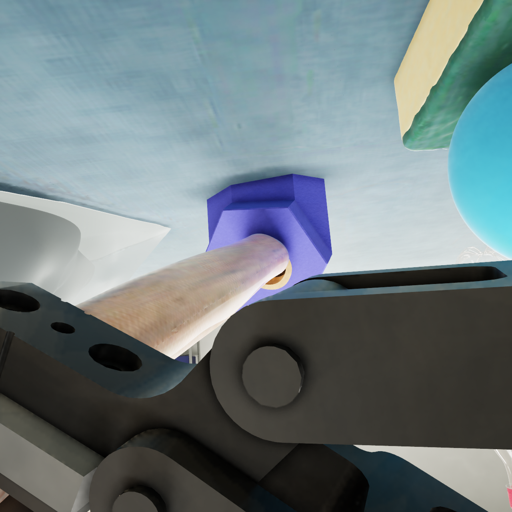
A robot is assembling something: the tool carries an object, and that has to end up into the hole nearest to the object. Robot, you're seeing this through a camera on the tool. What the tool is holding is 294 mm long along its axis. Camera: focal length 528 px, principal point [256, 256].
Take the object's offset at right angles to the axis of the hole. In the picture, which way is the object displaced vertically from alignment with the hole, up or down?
Up
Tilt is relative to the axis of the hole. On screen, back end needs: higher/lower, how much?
Lower, 13°
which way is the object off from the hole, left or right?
right
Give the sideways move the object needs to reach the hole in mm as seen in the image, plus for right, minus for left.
-3.1 mm
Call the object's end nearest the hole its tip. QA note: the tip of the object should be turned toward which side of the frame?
Right
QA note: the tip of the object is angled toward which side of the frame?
Left
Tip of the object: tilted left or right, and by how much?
Left by 4°
